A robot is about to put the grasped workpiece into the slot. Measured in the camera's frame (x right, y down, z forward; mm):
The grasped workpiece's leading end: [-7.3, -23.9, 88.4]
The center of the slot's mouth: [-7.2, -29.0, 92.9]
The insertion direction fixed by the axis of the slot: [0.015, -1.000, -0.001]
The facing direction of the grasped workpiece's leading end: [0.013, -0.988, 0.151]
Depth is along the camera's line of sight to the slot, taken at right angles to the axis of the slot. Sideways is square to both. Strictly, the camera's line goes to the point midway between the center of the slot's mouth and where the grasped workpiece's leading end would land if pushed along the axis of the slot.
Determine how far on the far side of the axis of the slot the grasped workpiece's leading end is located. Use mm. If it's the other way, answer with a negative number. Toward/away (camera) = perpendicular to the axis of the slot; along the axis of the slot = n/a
-4.5
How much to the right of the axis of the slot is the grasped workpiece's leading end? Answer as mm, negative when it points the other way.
-0.4
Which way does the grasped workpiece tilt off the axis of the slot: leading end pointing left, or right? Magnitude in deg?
1 degree right
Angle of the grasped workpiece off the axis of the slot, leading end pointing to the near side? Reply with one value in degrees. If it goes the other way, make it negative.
-9
